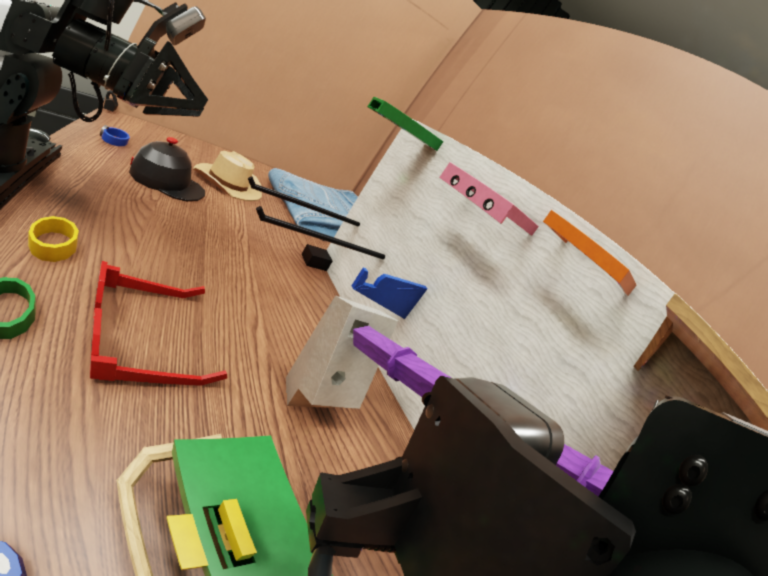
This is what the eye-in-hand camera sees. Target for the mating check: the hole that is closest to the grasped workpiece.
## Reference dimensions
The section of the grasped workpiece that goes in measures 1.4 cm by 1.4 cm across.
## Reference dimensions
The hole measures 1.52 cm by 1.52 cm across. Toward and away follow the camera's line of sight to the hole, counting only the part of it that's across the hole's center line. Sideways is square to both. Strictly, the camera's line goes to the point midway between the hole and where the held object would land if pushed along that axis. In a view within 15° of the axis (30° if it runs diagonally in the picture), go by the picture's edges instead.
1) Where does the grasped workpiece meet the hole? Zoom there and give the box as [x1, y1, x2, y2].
[320, 290, 420, 390]
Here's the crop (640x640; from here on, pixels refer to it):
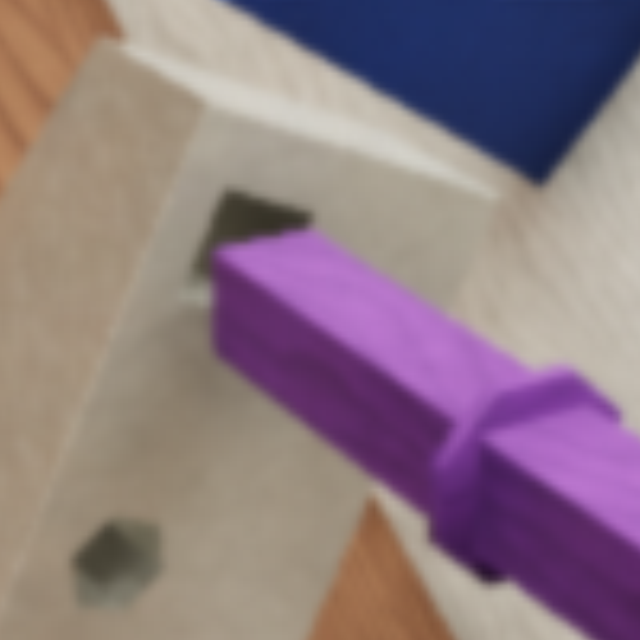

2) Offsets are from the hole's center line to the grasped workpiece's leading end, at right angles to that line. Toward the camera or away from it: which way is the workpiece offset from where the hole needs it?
Toward

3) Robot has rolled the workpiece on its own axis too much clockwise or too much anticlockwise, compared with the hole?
anticlockwise

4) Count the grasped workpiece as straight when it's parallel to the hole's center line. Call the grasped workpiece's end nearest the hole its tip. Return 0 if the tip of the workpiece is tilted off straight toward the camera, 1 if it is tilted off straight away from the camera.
1

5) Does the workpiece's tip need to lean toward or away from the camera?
It needs to lean toward the camera.

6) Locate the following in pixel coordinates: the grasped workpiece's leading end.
(262, 291)

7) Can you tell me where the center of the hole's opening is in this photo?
(247, 256)

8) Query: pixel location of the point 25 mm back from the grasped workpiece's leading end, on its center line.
(371, 368)

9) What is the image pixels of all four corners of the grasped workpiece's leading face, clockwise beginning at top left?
(211, 248), (312, 227), (311, 331), (212, 354)

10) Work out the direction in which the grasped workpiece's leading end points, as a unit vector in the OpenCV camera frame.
[-0.55, -0.24, 0.80]

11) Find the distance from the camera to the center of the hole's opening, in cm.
27.5 cm

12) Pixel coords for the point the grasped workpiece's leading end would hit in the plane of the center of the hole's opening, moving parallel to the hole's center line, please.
(224, 264)

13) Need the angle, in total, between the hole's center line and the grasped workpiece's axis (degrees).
4

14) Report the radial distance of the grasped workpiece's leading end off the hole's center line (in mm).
3.5
